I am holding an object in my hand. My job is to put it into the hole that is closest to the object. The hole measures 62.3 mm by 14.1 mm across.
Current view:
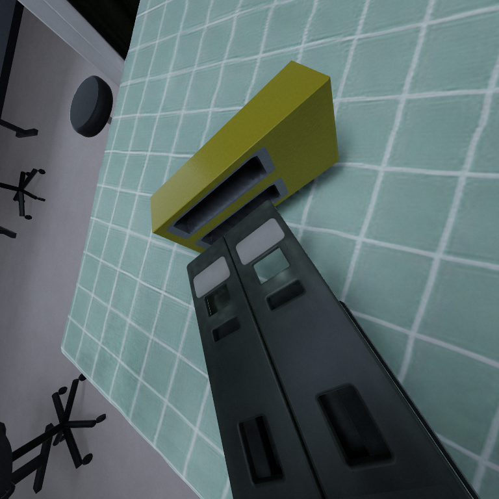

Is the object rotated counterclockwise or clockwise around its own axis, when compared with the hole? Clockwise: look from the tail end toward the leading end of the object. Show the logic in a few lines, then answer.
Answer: Across its leading end, its midline runs from (192, 267) to (272, 203)
Matched to the hole, that would run from (190, 266) to (273, 204)
So it's rolled about 3° counterclockwise
Answer: Counterclockwise
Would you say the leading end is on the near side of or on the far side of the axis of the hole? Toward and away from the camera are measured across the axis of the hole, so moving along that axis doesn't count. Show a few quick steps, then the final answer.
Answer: Leading end at (228, 238), hole at (218, 200)
Gap along the axis ≈ 22.9 mm
Pushed straight in, it lands at (218, 210)
Its miss has a component of 9.7 px to the far side
Scale that way ≈ 1.31 px/mm
Offset = 9.7 / 1.31 = 7.4 mm
Answer: Far side
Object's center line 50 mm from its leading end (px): (266, 331)
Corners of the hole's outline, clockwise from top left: (172, 225), (256, 154), (267, 173), (190, 234)
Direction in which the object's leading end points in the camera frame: [-0.36, -0.77, 0.52]
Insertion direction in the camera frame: [-0.34, -0.78, 0.53]
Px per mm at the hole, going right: 1.7
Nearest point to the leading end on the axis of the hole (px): (229, 228)
